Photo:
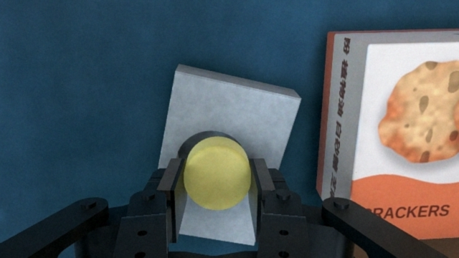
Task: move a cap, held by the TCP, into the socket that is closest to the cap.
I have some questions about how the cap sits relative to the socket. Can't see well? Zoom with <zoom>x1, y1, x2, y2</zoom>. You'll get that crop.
<zoom>160, 90, 300, 230</zoom>
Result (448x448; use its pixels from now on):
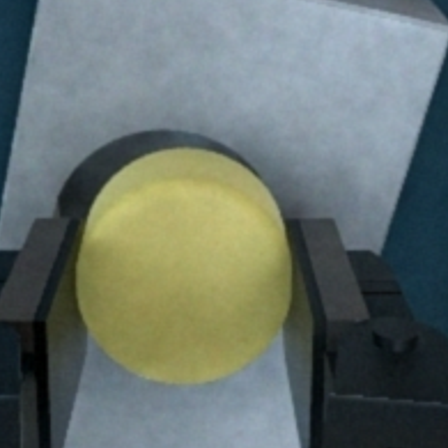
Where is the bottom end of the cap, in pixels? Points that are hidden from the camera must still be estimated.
[184, 245]
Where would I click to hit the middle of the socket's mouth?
[164, 233]
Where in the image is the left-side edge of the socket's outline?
[51, 235]
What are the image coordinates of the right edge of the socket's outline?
[276, 232]
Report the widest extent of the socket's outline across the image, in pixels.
225 px
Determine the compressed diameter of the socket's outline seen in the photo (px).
199 px
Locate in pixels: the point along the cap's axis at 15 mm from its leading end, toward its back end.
[184, 279]
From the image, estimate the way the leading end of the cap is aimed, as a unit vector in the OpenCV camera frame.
[-0.03, -0.21, 0.98]
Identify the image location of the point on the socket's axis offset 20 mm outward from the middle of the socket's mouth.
[163, 299]
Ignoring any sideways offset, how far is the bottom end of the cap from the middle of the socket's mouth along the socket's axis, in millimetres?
6 mm
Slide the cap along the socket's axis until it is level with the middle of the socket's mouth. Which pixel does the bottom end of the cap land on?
[184, 228]
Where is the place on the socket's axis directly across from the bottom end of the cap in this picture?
[164, 250]
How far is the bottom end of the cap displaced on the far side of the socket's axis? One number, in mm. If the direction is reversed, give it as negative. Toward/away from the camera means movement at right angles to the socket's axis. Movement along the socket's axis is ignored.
-1
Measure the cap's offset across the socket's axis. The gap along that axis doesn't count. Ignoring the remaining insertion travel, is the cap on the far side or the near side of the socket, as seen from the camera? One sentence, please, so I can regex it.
It is on the near side.
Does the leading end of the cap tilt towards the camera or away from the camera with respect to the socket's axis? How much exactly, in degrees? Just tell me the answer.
away, 9.5°
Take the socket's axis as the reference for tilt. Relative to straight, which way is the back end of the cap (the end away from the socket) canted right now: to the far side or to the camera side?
Camera side
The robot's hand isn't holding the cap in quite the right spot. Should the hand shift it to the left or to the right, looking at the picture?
It should shift it to the left.
